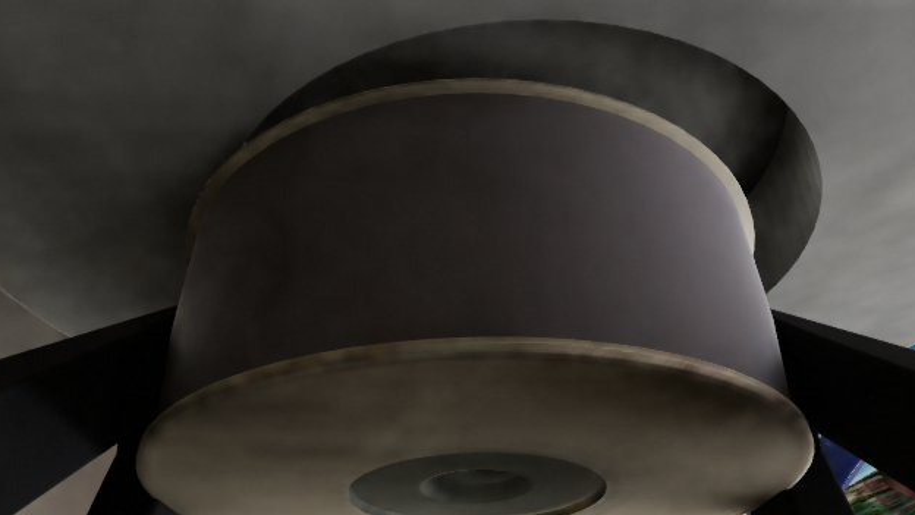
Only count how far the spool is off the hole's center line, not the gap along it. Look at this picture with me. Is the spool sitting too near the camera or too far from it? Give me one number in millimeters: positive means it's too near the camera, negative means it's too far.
-3.5 mm
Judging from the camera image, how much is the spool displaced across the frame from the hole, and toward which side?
5.9 mm toward the left
